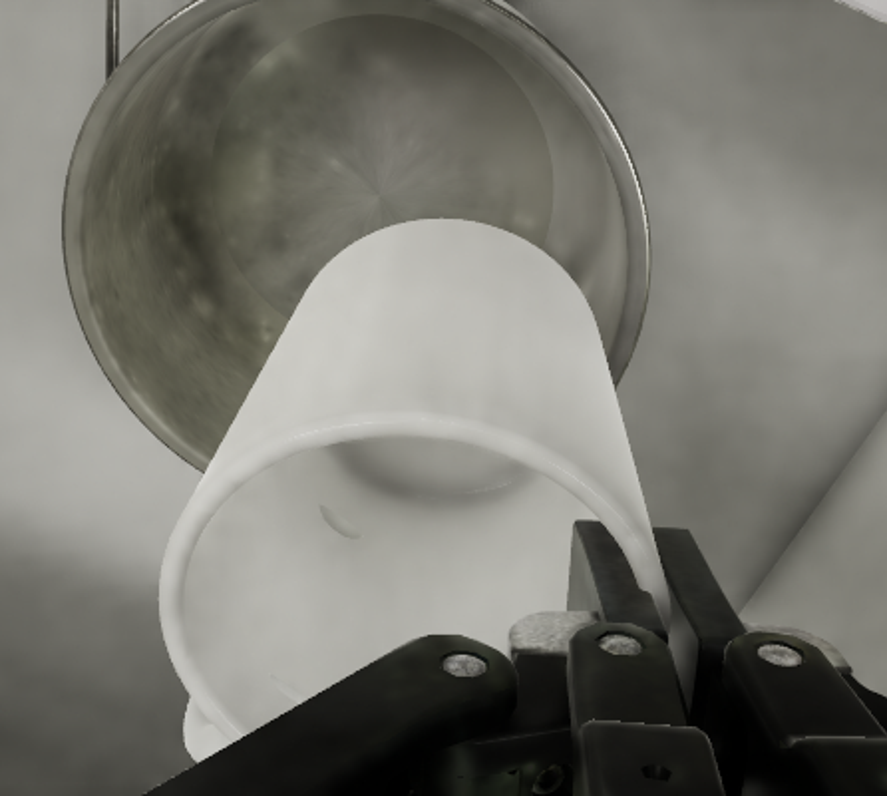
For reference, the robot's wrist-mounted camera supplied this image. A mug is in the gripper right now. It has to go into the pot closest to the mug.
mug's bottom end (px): [443, 366]
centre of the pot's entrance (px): [349, 279]
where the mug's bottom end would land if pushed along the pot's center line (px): [444, 357]

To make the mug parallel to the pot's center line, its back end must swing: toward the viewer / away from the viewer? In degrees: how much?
toward, 0.7 degrees

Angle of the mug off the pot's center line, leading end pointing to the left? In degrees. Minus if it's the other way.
0.2

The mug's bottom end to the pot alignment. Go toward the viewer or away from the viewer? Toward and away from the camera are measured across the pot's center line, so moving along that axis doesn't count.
toward
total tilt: 0.7 degrees
